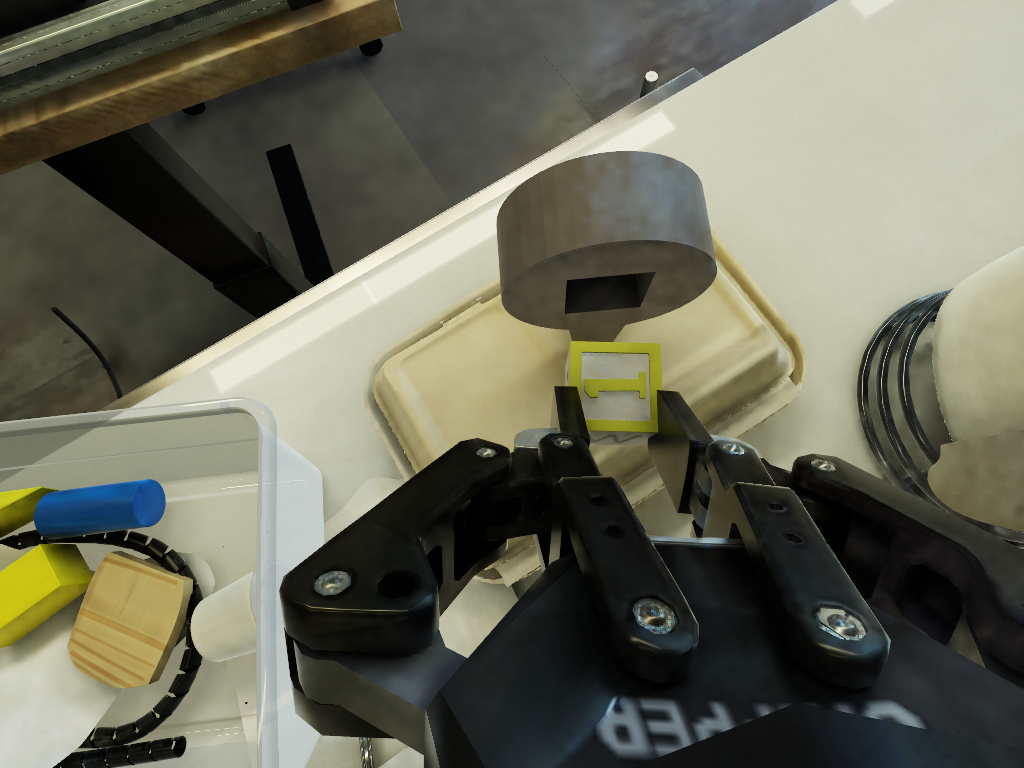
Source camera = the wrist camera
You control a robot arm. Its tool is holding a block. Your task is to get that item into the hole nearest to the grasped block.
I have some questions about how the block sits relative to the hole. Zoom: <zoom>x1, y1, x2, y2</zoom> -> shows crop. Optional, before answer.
<zoom>430, 150, 780, 500</zoom>
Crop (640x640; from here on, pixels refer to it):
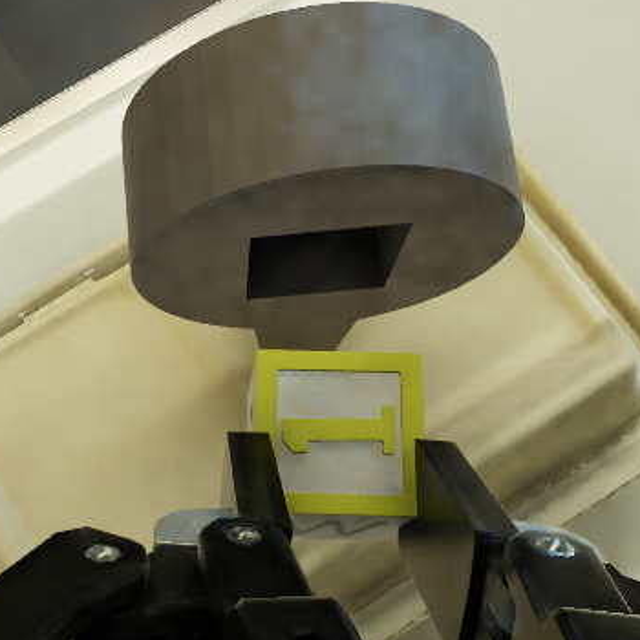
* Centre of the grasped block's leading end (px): (326, 377)
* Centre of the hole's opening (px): (322, 264)
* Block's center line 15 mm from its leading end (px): (327, 453)
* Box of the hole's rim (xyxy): [245, 222, 413, 299]
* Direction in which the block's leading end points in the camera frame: [0.04, -0.97, 0.25]
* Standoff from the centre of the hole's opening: 28.5 mm
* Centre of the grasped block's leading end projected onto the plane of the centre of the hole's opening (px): (310, 240)
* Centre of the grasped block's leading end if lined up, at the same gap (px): (337, 393)
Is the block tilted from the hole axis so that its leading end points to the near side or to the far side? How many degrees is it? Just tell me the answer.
Far side, 2°
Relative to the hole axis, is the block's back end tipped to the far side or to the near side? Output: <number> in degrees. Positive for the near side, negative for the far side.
2
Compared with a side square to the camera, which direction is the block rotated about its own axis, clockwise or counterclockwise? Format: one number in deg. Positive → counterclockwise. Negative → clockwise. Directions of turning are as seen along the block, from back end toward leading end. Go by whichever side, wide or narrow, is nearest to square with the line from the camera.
-8
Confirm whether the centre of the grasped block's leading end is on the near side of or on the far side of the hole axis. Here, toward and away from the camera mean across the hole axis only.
Near side
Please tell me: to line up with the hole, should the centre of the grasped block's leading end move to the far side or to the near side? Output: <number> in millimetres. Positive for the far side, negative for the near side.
13.3
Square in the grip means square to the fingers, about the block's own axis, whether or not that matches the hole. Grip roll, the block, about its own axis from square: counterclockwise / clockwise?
Counterclockwise
